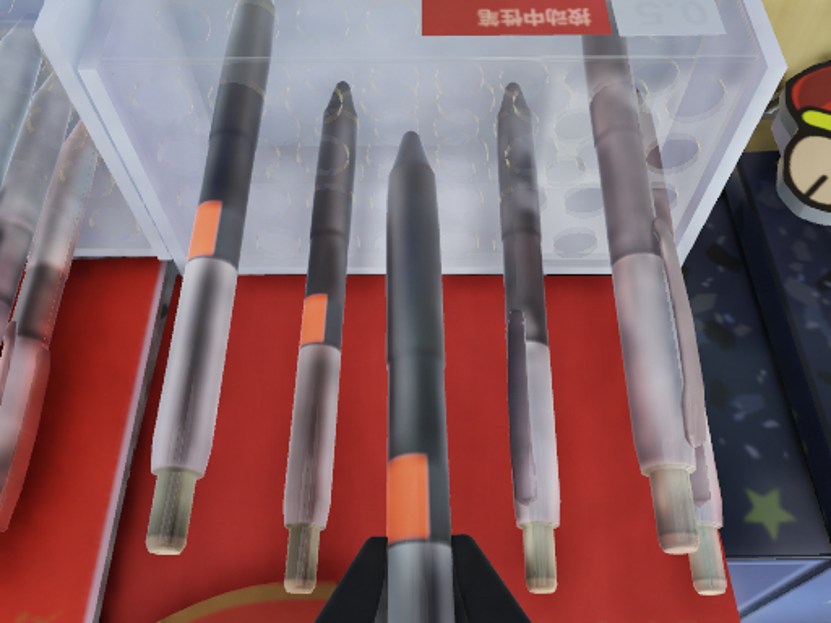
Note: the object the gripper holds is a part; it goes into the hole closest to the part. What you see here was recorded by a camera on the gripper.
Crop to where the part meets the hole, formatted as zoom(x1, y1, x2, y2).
zoom(290, 60, 510, 280)
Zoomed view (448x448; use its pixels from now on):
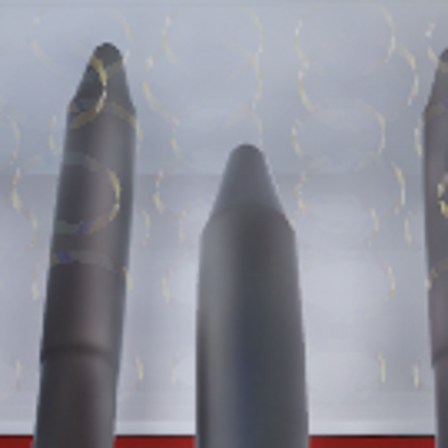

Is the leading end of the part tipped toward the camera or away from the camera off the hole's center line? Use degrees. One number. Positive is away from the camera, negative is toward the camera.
0

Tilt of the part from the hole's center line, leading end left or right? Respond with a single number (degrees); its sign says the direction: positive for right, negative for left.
-1

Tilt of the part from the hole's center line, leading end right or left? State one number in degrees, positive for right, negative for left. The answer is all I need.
-1

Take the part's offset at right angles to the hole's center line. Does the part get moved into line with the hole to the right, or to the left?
left

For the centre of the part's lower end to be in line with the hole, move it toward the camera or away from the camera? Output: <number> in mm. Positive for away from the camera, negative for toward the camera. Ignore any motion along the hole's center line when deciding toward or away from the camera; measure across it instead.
-0.8

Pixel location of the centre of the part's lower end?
[246, 151]

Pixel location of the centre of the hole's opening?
[202, 87]

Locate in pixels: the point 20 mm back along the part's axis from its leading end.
[249, 290]

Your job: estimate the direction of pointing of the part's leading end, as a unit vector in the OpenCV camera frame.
[-0.02, -0.84, 0.54]

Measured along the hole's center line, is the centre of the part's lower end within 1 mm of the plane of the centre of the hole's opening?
No

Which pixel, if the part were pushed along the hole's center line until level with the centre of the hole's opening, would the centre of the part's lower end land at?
[246, 94]

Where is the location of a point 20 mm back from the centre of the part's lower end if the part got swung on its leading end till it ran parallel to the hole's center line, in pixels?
[244, 291]

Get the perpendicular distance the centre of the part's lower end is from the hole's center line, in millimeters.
5.0
